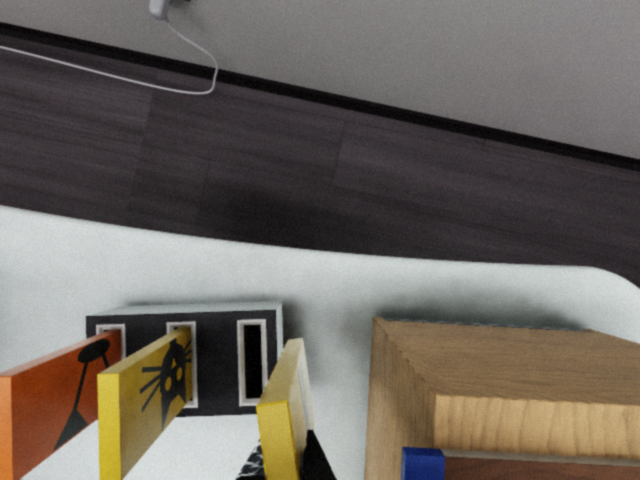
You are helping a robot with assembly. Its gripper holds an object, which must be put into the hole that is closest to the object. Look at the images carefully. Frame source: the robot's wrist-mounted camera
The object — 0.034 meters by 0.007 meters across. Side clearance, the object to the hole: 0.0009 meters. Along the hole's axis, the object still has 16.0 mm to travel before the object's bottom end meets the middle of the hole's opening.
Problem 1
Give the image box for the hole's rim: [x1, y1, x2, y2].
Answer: [240, 322, 264, 402]

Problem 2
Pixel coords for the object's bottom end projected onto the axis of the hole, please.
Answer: (246, 373)

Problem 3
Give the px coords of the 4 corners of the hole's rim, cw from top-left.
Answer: (240, 323), (262, 322), (264, 401), (242, 402)

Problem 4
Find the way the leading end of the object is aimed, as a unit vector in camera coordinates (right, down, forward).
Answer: [-0.01, 0.10, 0.99]

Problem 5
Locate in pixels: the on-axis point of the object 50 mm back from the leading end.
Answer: (294, 416)

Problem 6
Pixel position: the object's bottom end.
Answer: (300, 377)

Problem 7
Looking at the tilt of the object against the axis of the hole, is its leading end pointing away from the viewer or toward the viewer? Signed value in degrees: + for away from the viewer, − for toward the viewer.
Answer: 5

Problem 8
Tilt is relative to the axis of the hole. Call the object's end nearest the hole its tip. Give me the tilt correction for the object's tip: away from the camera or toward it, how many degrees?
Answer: Toward the camera, 5°

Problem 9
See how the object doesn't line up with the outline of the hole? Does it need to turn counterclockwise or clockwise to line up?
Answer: clockwise

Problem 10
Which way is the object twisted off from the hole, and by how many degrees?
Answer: Counterclockwise, 7°

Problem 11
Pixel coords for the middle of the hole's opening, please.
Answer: (252, 362)

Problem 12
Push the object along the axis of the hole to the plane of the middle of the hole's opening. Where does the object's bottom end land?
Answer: (302, 366)

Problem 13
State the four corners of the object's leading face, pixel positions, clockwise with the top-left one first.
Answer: (287, 339), (302, 337), (314, 415), (298, 418)

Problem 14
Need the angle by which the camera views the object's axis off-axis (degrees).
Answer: 14 degrees
